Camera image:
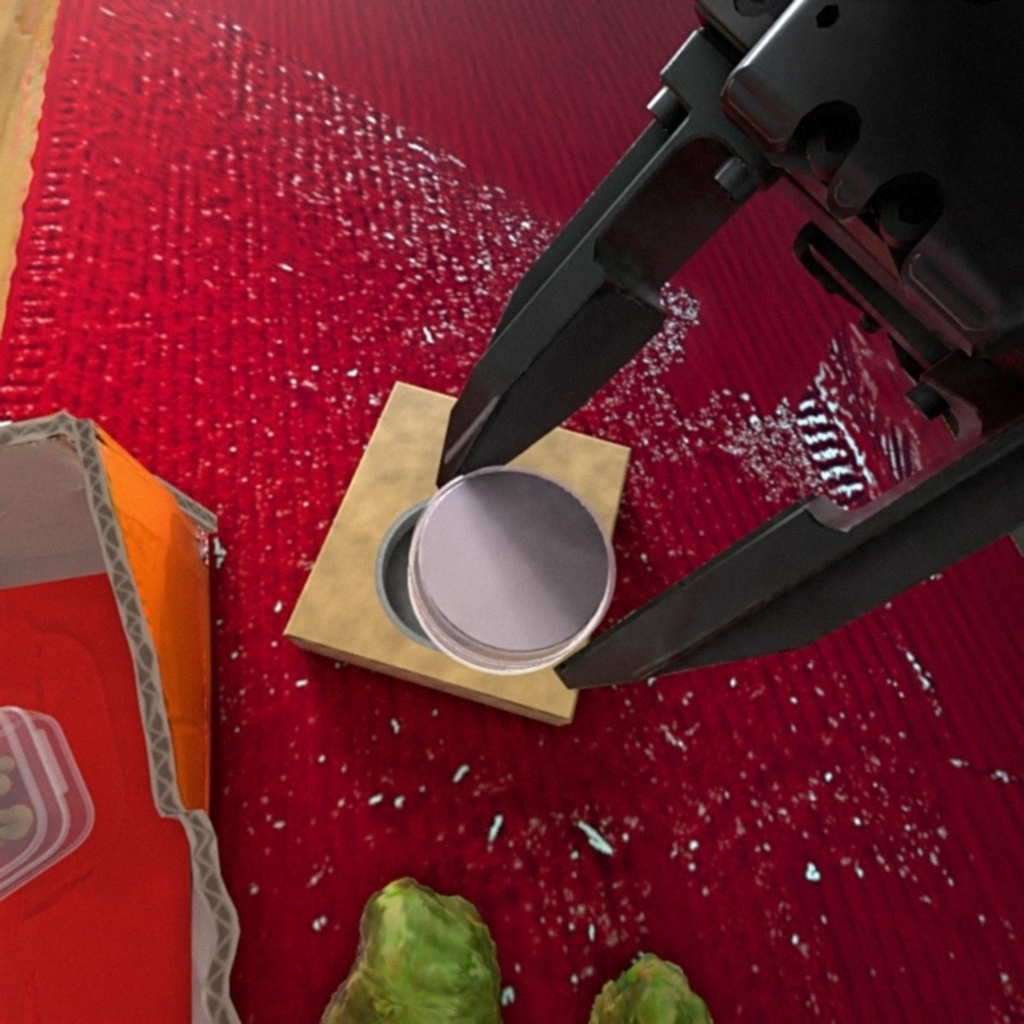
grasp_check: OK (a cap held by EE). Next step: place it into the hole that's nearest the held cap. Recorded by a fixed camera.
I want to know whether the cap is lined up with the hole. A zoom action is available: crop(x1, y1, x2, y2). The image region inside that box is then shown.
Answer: crop(240, 390, 730, 880)
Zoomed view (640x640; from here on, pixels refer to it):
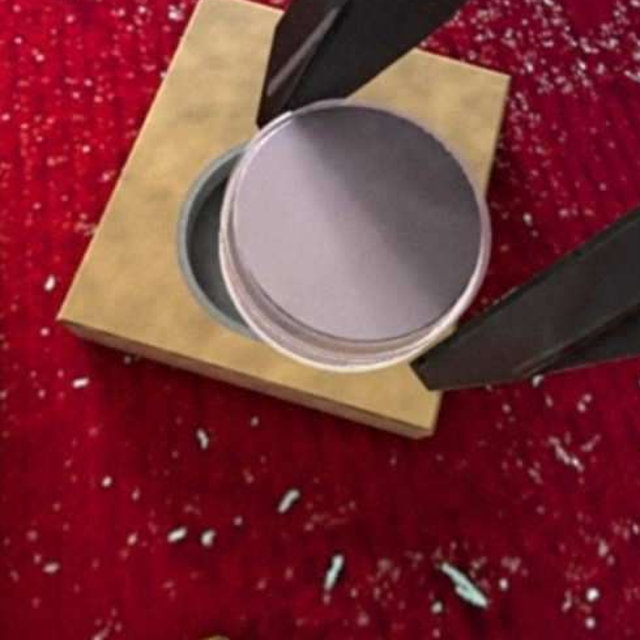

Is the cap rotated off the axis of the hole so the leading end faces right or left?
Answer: Left

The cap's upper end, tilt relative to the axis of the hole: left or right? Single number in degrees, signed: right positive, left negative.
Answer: 5

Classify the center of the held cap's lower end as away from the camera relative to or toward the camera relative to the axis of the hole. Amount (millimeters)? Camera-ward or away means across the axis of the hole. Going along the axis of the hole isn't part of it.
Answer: 12.5 mm toward

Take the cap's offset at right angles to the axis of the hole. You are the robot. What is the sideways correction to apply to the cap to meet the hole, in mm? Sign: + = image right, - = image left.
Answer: -10.3 mm

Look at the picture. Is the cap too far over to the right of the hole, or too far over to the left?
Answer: right
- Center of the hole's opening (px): [287, 232]
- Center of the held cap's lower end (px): [344, 246]
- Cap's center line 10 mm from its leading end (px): [357, 223]
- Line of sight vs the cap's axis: 22 degrees
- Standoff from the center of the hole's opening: 36.1 mm
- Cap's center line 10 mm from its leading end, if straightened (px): [350, 226]
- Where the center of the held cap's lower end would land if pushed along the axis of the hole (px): [330, 298]
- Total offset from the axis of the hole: 16.3 mm
